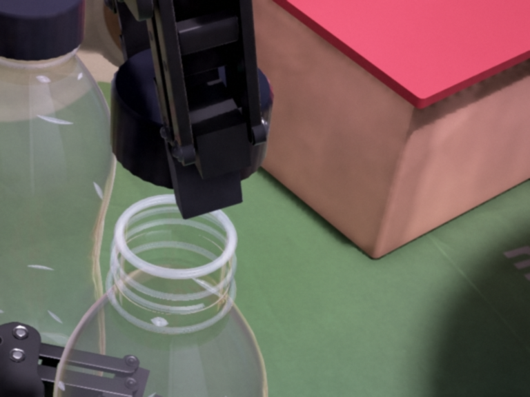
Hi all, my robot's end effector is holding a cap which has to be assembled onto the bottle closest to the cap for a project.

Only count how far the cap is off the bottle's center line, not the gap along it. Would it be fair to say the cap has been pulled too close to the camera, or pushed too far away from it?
pushed
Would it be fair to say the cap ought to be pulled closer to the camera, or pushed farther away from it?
pulled
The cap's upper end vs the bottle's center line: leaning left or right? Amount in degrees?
1° left
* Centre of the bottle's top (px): (176, 231)
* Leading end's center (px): (189, 142)
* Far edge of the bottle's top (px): (179, 193)
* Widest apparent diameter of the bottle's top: 123 px
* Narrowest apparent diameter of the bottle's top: 81 px
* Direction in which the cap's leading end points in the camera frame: [-0.10, 0.77, 0.63]
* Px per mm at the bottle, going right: 3.7
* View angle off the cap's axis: 54°
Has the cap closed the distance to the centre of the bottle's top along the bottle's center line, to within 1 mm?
No
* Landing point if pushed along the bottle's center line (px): (181, 226)
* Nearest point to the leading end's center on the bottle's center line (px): (183, 146)
